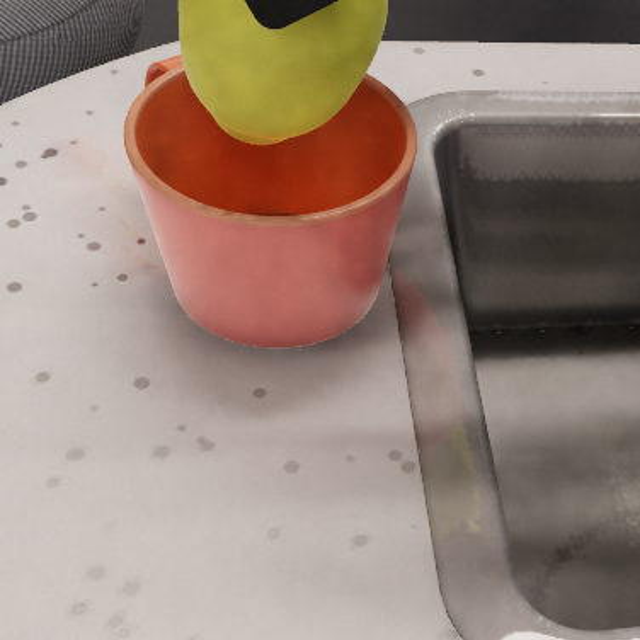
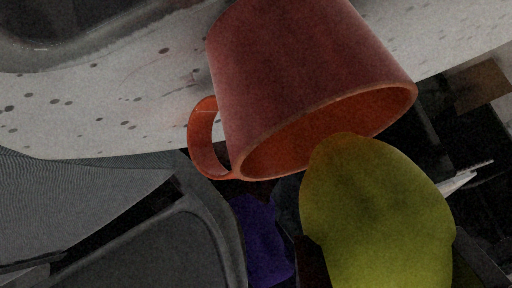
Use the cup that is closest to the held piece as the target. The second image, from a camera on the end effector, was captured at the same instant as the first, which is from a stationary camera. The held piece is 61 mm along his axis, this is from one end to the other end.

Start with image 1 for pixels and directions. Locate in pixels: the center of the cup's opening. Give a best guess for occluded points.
(273, 129)
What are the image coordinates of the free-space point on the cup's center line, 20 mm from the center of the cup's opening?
(271, 45)
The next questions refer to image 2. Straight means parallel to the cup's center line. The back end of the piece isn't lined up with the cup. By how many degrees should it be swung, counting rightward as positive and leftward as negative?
-2°
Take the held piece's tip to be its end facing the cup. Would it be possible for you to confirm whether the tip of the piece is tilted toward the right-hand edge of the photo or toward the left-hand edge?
It is tilted toward the left-hand edge.
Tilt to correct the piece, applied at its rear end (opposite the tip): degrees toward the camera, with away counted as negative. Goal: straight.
-12°
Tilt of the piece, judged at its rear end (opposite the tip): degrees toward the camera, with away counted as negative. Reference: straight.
12°
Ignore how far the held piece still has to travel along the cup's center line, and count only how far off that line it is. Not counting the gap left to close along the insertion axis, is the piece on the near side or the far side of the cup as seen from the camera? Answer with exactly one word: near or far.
far
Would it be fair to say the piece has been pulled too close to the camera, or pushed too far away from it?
pushed
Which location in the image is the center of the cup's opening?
(326, 137)
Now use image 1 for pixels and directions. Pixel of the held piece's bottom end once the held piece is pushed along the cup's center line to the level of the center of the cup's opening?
(251, 131)
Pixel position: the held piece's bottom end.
(251, 129)
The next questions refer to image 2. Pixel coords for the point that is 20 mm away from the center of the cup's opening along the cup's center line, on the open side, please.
(356, 199)
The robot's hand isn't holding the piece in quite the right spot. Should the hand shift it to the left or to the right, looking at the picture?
It should shift it to the left.
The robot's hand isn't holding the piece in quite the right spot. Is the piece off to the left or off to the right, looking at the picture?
It's off to the right.
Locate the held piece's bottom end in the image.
(330, 141)
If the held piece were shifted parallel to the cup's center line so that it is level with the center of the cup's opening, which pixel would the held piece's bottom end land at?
(330, 139)
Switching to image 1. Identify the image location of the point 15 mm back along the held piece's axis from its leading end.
(265, 69)
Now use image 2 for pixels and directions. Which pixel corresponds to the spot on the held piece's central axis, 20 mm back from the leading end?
(360, 198)
